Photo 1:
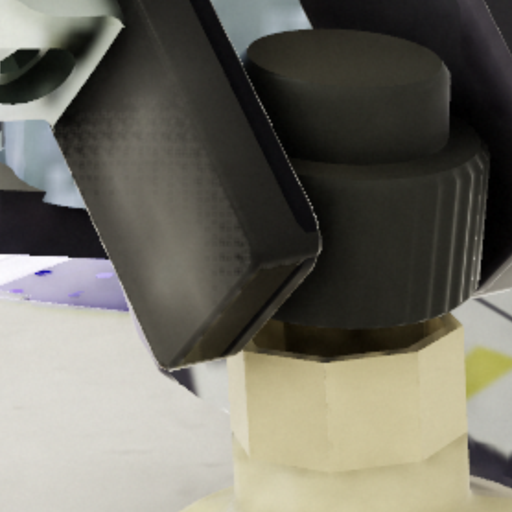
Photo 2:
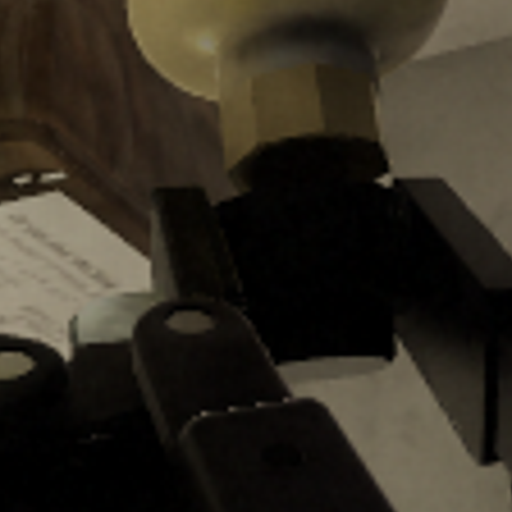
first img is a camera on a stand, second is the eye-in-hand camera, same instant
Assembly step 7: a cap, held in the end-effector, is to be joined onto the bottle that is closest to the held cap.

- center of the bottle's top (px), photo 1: x=342, y=325
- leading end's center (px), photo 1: x=329, y=271
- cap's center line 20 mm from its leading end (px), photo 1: x=344, y=62
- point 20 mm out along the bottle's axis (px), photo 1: x=331, y=114
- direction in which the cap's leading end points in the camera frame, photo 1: [-0.05, 0.95, 0.30]
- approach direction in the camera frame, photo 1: [0.06, 0.98, 0.20]
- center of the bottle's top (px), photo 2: x=308, y=171
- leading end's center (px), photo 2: x=300, y=212
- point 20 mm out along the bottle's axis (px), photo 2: x=328, y=313
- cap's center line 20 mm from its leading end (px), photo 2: x=321, y=365
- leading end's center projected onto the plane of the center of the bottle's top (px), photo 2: x=295, y=174
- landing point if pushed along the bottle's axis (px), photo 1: x=332, y=330
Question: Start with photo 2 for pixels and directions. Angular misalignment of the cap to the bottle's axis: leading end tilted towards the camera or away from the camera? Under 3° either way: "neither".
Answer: towards
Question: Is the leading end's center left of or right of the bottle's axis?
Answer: left
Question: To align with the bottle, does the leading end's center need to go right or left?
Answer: right
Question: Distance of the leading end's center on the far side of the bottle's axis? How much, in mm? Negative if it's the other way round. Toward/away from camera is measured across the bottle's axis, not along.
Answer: 0.3
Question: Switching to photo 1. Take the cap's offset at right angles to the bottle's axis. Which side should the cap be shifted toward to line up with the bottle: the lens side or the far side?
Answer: the far side
